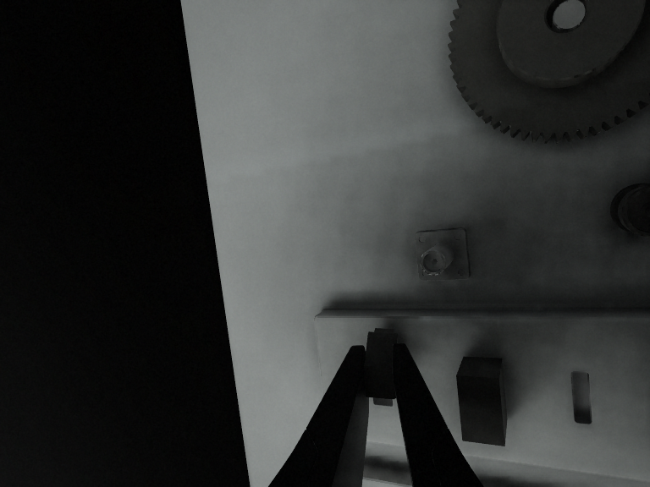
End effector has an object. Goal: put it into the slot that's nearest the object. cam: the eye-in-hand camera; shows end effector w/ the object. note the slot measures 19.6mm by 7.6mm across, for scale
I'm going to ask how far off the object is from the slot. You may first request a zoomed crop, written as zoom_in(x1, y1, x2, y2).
zoom_in(270, 240, 460, 430)
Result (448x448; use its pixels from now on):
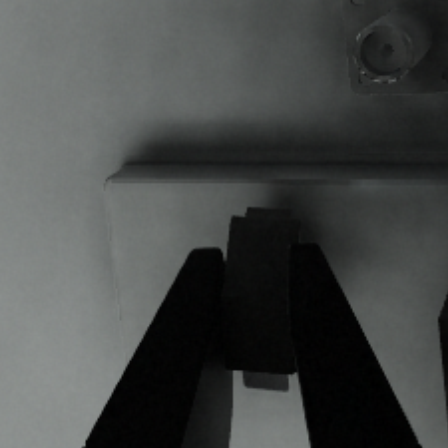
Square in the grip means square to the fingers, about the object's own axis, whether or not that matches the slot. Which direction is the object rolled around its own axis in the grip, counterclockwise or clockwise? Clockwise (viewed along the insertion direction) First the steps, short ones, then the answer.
Across its leading end, its midline runs from x=246, y=266 to x=291, y=268
Square in the fingers, that would run from x=247, y=268 to x=291, y=266
So it's rolled about 6° clockwise
Answer: Clockwise
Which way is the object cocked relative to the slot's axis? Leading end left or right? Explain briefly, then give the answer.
Leading end at x=268, y=267
20 mm back along its center line: x=260, y=318
If it were straight, that would be at x=224, y=320
The difference has a component of 35.3 px right
At about 7.21 px/mm, that's 35.3 / 7.21 = 4.9 mm
Its tail end leans asin(4.9 / 20) = 14° that way, so its leading end points left
Answer: Left
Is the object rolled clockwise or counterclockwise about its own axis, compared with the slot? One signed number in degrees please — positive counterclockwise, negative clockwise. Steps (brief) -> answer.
Across its leading end, its midline runs from x=246, y=266 to x=291, y=268
Matched to the slot, that would run from x=247, y=268 to x=291, y=266
So it's rolled about 6° clockwise
Answer: -6
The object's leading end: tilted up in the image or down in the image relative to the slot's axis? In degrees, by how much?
Down, 3°
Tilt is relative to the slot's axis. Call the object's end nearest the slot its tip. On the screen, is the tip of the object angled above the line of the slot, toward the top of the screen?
No
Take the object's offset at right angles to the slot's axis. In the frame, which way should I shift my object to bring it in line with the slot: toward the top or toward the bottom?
bottom
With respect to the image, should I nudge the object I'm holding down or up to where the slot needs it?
down
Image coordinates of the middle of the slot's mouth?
x=259, y=330
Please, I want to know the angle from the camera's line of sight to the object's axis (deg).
20°
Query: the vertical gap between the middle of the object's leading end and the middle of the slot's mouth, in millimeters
3.0 mm
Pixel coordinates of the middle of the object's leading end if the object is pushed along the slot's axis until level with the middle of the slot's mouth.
x=274, y=260
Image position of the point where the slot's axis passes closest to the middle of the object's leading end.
x=254, y=338
